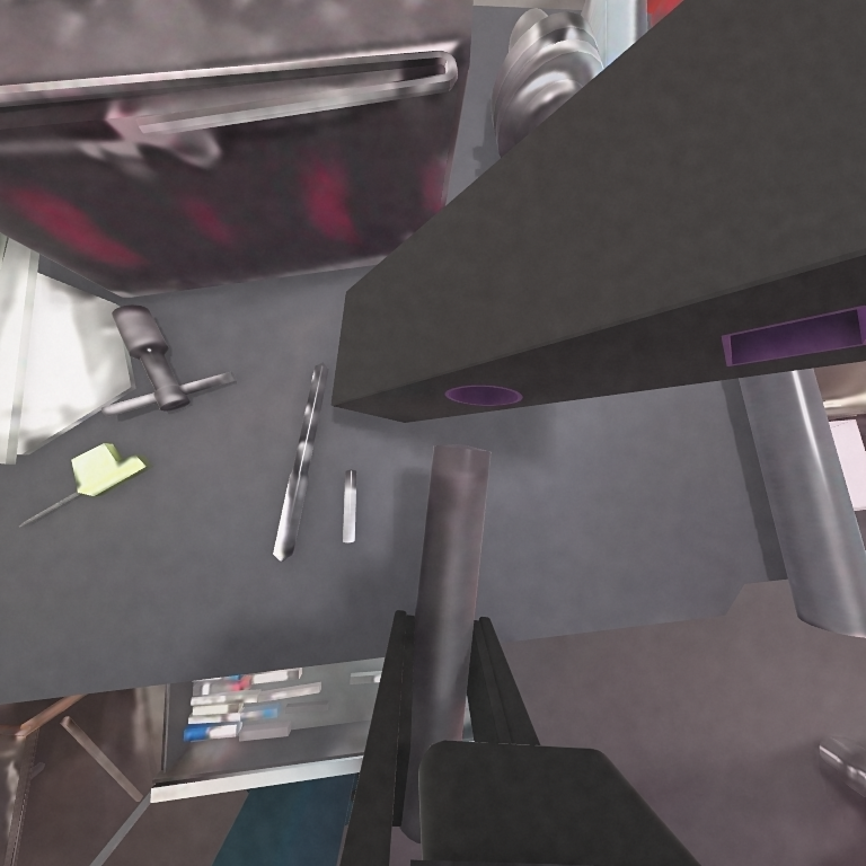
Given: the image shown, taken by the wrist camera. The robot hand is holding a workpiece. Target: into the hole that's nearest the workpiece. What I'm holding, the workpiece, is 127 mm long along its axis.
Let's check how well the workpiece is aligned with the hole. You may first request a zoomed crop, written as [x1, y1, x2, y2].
[290, 320, 620, 650]
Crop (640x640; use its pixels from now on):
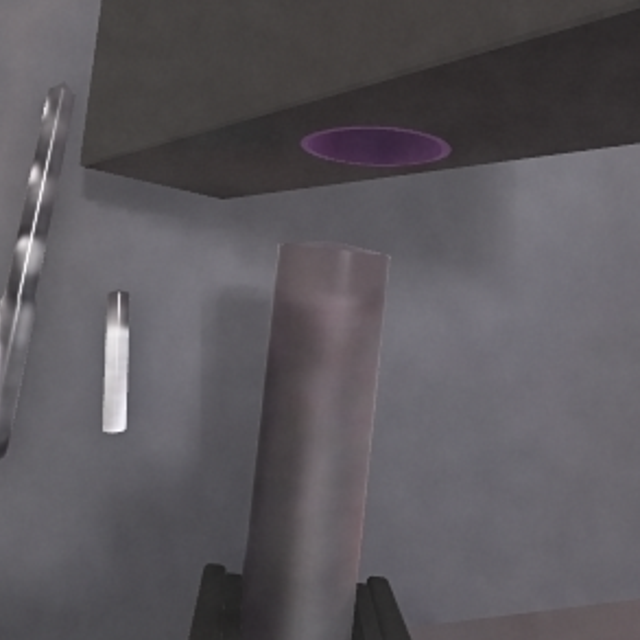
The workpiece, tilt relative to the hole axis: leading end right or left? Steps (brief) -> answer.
Leading end at (334, 242)
50 mm back along its center line: (305, 514)
If it were straight, that would be at (316, 527)
The difference has a component of 12.8 px left
At about 5.62 px/mm, that's 12.8 / 5.62 = 2.3 mm
Its tail end leans asin(2.3 / 50) = 3° that way, so its leading end points right
Final answer: right
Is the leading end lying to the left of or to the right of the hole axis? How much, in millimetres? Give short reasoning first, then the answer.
Leading end at (334, 242), hole at (374, 148)
Gap along the axis ≈ 18.7 mm
Pushed straight in, it lands at (340, 145)
Its miss has a component of 33.8 px left
Scale that way ≈ 5.23 px/mm
Offset = 33.8 / 5.23 = 6.5 mm
Final answer: 6.5 mm left
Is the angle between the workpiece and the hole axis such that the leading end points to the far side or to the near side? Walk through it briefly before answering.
If it were straight, the workpiece would be seen about 83° from end-on
It's seen about 89° from end-on
Its tail end leans 89 - 83 = 6° to the far side, so its leading end points to the near side
Final answer: near side
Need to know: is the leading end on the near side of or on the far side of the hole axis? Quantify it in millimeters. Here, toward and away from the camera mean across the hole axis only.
1.5 mm to the near side
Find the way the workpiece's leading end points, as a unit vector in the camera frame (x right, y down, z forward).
[0.11, -0.99, 0.04]
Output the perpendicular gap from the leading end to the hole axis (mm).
6.6
